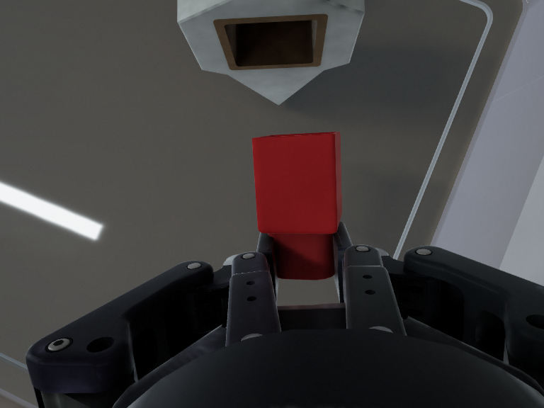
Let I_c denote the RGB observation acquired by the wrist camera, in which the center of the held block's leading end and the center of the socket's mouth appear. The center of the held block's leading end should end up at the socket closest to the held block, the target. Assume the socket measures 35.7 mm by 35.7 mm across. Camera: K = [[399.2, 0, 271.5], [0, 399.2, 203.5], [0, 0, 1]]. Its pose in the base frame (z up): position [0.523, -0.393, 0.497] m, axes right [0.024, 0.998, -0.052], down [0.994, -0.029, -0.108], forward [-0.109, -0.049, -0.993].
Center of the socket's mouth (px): [272, 45]
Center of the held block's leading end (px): [298, 134]
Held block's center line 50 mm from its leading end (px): [303, 251]
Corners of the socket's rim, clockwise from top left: [223, 24], [317, 19], [313, 63], [236, 66]
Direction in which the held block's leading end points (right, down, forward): [-0.06, -0.98, -0.19]
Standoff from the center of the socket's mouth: 39.1 mm
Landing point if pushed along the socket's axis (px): [295, 43]

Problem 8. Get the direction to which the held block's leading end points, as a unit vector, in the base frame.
[-0.95, -0.02, 0.30]

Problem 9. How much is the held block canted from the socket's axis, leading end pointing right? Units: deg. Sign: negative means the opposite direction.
-1

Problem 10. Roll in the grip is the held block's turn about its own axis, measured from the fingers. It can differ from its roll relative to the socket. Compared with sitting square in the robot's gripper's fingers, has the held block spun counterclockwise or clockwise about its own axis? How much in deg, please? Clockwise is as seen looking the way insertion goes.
Counterclockwise, 10°

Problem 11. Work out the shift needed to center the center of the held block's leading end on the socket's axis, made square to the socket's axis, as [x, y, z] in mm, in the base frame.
[0.0, -9.8, -0.7]

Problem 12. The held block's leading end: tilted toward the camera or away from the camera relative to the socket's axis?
Toward

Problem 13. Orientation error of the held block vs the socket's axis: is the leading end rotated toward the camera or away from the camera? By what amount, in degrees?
Toward, 17°

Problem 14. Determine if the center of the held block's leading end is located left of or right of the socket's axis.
Right

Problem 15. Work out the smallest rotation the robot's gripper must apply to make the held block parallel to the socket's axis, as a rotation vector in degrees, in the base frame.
[0, -17, -1]

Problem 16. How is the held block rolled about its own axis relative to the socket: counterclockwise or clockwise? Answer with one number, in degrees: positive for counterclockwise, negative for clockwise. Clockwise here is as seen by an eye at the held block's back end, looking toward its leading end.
+11

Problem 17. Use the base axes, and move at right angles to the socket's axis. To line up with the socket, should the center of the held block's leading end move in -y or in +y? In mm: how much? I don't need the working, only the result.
-y, 9.8 mm
